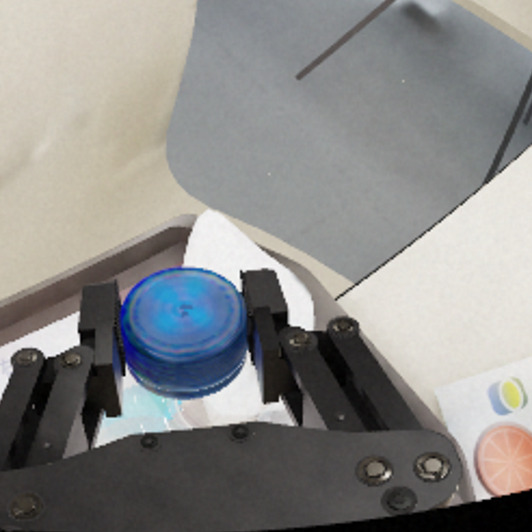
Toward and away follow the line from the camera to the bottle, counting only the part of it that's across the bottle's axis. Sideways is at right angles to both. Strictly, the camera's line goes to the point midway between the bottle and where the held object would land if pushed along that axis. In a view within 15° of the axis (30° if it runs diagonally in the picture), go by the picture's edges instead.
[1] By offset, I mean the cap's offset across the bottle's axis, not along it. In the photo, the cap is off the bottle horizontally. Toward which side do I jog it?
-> The right side

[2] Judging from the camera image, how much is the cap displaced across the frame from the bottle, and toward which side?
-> 15.1 mm toward the left

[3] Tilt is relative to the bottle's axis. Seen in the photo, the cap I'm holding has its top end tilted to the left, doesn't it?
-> Yes

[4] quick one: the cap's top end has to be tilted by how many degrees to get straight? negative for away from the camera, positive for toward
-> +5°

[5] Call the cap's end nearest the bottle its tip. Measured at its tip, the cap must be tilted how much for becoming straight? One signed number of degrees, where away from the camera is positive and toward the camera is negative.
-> +5°

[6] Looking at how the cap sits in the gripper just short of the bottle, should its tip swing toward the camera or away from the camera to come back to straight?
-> Its tip should swing 5° away from the camera.
